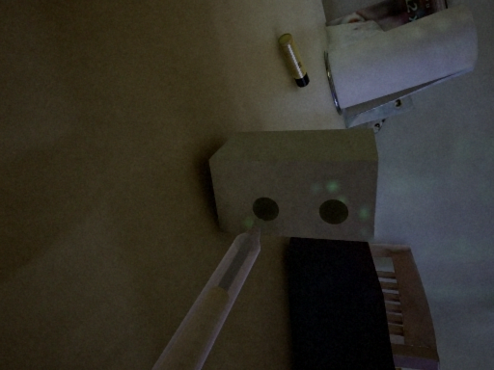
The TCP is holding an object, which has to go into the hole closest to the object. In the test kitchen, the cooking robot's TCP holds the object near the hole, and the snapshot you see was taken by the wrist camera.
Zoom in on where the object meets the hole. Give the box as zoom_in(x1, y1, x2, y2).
zoom_in(180, 180, 300, 300)
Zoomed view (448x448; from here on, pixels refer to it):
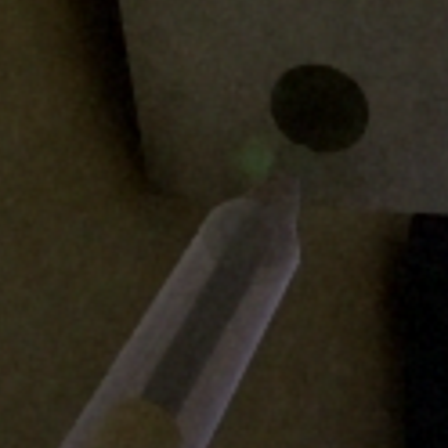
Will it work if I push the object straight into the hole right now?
No. Swing the object's rear end 3° right, pivoting on its leading end. Then guide it straight in.
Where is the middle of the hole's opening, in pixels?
(319, 109)
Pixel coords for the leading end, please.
(296, 163)
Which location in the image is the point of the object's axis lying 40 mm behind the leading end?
(162, 399)
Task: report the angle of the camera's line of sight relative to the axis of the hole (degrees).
33°
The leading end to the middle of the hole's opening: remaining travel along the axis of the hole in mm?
12.9 mm
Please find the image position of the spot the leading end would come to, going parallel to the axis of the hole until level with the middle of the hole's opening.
(321, 106)
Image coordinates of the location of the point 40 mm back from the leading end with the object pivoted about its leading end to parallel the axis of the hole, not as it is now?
(184, 414)
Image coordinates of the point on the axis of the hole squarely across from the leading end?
(293, 166)
